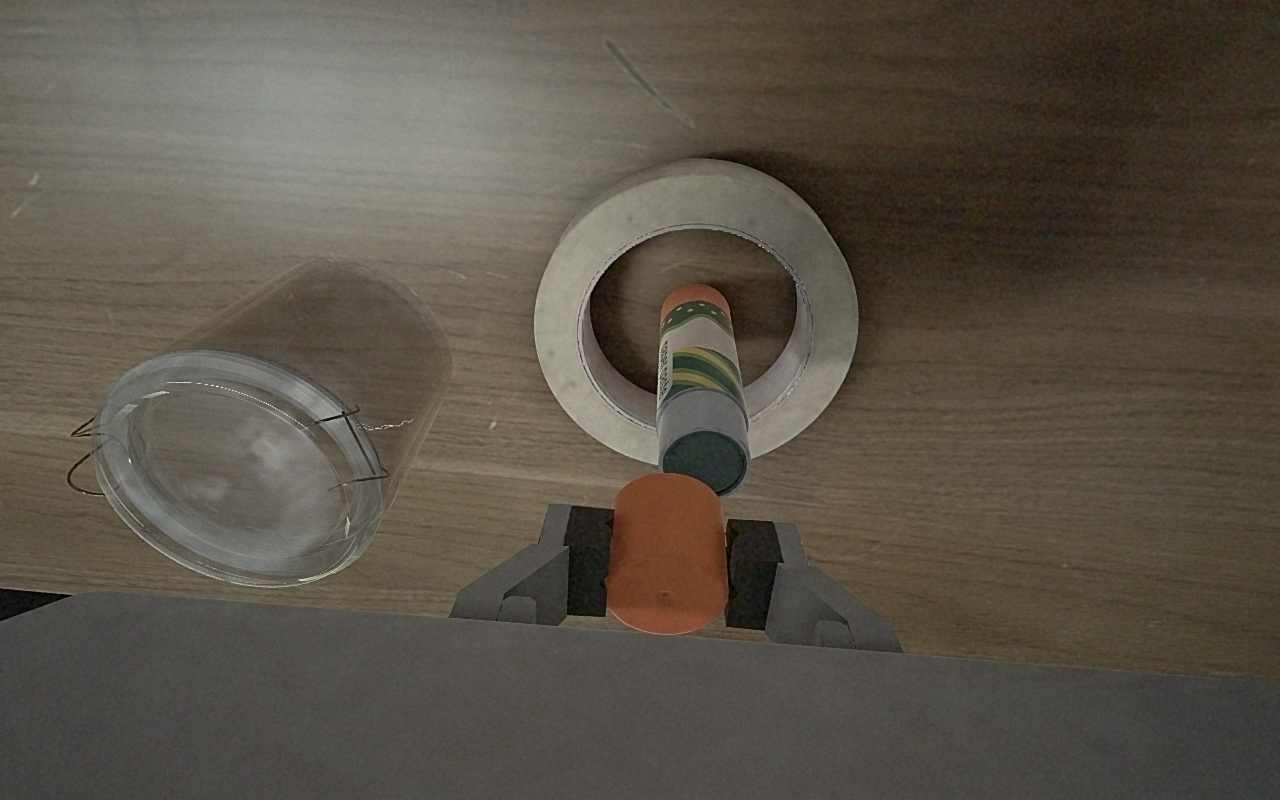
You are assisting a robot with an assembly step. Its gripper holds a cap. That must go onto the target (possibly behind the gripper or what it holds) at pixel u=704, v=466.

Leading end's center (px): [667, 514]
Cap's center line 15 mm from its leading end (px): [666, 563]
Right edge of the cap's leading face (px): [723, 514]
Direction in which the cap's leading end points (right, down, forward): [0.05, -0.58, 0.81]
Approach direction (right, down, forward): [0.05, -0.51, 0.86]
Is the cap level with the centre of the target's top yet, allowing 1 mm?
No
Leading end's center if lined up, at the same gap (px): [707, 516]
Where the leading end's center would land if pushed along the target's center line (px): [667, 464]
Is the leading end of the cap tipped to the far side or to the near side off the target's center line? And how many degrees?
Near side, 5 deg
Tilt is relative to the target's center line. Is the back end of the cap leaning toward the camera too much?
No
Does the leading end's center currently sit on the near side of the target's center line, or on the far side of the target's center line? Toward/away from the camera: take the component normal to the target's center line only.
Near side
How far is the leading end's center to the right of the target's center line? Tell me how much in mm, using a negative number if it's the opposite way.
-9.6
